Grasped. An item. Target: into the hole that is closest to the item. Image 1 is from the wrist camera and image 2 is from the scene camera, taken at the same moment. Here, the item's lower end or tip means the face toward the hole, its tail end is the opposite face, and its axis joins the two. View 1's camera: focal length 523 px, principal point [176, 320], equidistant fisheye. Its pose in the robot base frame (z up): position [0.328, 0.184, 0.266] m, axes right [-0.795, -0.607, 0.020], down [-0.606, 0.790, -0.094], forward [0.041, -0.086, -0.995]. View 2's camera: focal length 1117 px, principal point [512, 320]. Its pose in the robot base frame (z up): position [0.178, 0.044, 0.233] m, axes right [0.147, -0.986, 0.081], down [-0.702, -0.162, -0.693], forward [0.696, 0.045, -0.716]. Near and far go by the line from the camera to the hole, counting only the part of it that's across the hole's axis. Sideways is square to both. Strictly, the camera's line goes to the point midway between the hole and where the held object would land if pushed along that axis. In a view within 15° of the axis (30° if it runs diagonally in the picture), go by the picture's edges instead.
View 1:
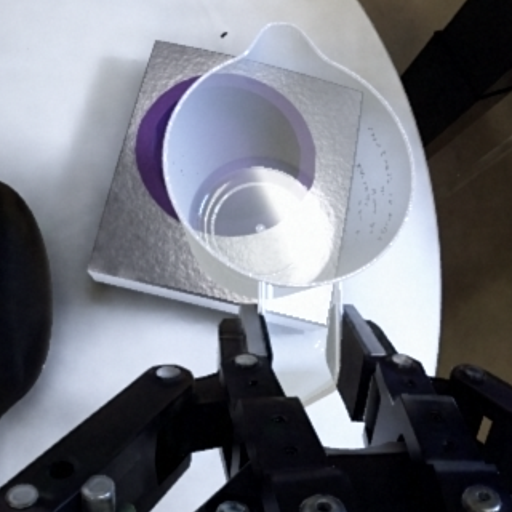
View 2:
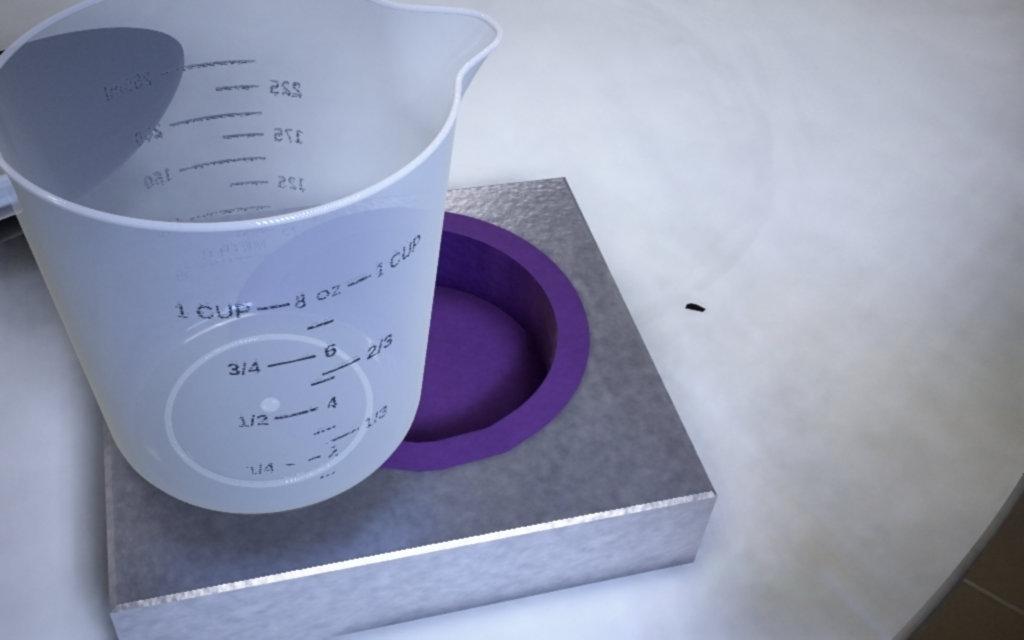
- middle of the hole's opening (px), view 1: [227, 149]
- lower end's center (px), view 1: [260, 229]
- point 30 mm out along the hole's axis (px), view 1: [234, 122]
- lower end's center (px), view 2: [270, 407]
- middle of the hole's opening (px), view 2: [411, 324]
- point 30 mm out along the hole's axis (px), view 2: [413, 235]
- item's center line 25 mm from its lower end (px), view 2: [260, 328]
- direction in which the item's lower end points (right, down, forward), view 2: [-0.06, 0.73, 0.69]
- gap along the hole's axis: 4.2 mm
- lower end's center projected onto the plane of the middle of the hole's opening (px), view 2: [271, 419]
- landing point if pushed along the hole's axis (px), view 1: [258, 231]

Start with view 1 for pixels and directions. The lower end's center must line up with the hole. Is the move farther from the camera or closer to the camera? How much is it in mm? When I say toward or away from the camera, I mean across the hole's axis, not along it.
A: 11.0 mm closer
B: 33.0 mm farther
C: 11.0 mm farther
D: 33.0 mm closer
B

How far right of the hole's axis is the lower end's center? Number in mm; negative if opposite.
29.5

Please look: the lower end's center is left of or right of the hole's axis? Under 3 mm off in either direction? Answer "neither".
right

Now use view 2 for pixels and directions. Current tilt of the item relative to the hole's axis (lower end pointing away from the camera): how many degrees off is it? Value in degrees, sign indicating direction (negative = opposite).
-3

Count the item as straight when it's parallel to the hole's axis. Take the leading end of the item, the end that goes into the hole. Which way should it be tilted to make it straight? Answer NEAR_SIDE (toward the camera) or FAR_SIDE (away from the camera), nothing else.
FAR_SIDE
